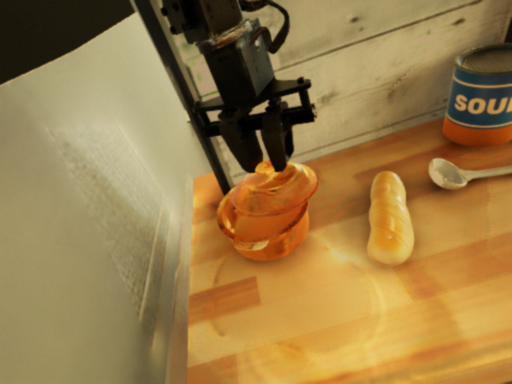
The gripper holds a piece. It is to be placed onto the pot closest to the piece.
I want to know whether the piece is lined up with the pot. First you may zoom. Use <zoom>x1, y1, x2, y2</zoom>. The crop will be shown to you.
<zoom>190, 80, 400, 290</zoom>
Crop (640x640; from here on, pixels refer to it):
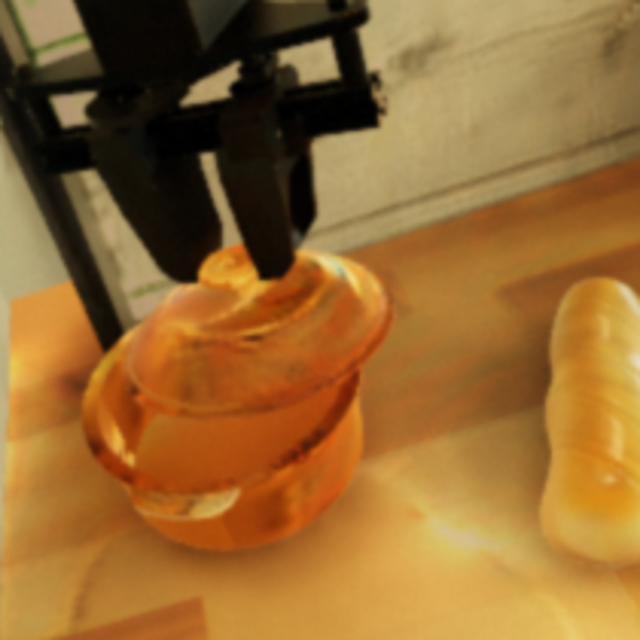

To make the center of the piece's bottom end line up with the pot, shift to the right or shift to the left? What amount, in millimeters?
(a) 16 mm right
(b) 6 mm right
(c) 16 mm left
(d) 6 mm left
c

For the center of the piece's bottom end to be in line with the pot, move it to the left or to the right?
left

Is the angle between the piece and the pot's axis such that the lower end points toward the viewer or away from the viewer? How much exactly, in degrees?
toward, 8.6 degrees

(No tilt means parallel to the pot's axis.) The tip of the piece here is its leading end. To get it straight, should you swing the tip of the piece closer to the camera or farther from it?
farther
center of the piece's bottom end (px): x=254, y=330
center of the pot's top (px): x=217, y=378
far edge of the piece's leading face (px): x=231, y=270
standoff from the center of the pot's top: 13 mm
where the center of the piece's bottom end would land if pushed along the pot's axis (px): x=264, y=361
